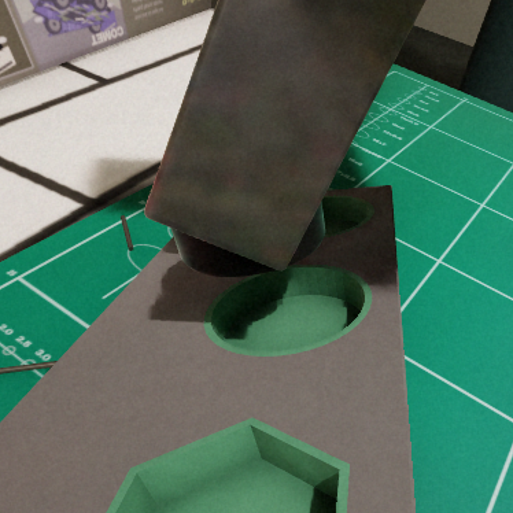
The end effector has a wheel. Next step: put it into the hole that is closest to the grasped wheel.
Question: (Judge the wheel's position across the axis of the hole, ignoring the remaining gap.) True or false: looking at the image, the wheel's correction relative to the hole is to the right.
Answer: True
